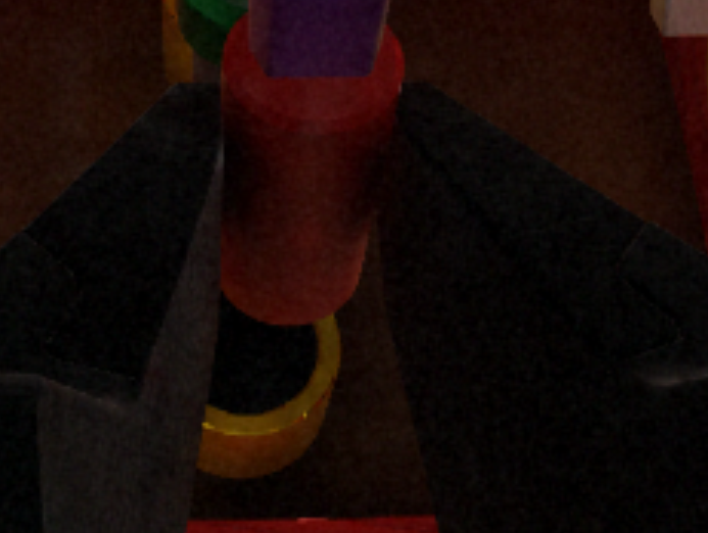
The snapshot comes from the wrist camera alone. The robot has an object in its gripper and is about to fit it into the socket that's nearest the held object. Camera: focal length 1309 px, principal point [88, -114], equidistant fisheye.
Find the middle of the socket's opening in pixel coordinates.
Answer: [246, 346]

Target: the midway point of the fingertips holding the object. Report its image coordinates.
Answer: [296, 143]

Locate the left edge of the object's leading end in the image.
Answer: [214, 256]

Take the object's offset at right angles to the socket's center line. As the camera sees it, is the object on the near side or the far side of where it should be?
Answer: the far side

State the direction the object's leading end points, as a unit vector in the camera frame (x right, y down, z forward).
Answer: [0.05, 0.72, 0.69]

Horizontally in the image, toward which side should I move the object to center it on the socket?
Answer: The left.

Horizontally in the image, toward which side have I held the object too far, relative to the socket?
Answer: The right.

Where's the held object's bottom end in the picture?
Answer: [287, 264]

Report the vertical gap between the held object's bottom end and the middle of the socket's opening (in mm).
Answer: 17 mm

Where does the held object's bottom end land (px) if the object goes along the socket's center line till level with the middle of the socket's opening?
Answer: [277, 327]

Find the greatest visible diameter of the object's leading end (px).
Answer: 146 px

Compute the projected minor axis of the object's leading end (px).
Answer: 125 px

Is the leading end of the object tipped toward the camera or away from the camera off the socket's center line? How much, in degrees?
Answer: Toward, 5.9 deg

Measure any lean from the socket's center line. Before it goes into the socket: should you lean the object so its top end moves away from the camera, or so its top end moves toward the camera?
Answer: toward
